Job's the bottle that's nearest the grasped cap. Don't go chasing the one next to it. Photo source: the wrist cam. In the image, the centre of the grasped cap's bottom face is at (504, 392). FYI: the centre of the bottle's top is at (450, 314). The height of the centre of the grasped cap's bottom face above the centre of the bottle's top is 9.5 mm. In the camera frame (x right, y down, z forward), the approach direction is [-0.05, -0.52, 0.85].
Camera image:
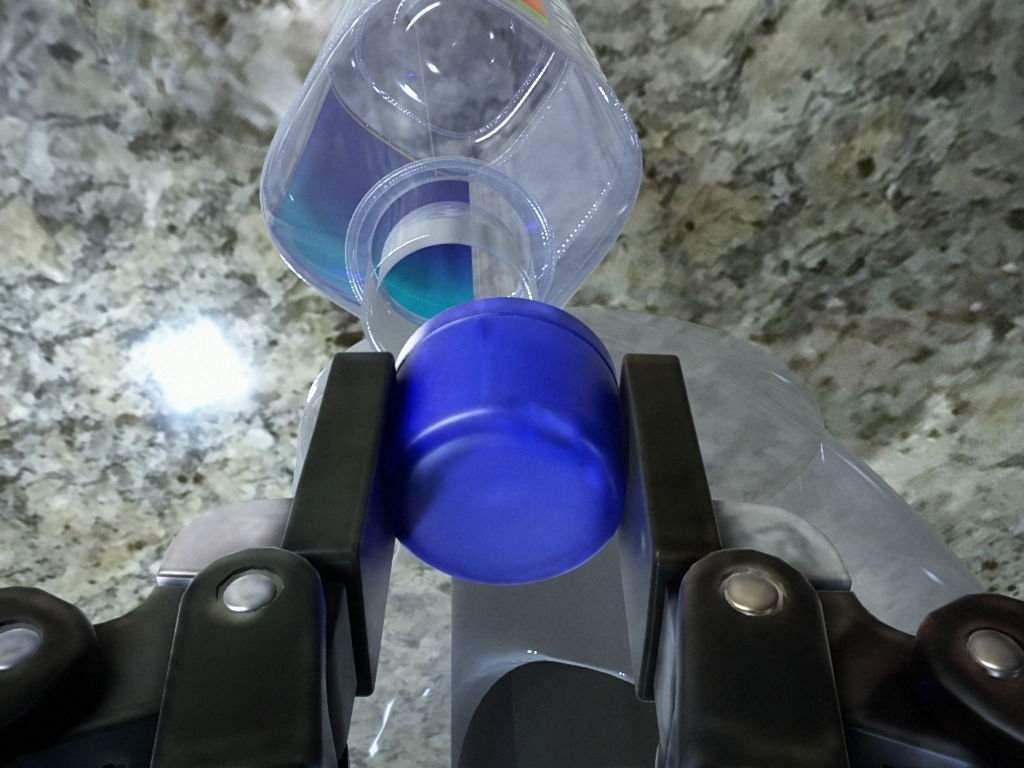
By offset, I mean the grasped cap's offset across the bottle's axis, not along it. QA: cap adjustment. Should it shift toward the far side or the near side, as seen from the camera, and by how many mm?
Near side, 7.3 mm
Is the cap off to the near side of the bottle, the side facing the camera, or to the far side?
far
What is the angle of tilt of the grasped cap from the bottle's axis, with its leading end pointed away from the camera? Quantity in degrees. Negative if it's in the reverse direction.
-5
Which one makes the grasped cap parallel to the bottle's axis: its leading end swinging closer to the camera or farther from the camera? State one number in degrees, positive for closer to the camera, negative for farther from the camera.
-5
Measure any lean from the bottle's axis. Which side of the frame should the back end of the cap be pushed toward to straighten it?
Right
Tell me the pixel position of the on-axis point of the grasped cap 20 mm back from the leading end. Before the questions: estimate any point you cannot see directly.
(503, 491)
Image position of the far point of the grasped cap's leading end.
(507, 477)
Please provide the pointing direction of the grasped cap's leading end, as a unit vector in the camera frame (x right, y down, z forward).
[0.00, -0.59, 0.81]
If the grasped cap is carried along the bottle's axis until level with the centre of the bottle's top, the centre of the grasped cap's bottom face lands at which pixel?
(502, 357)
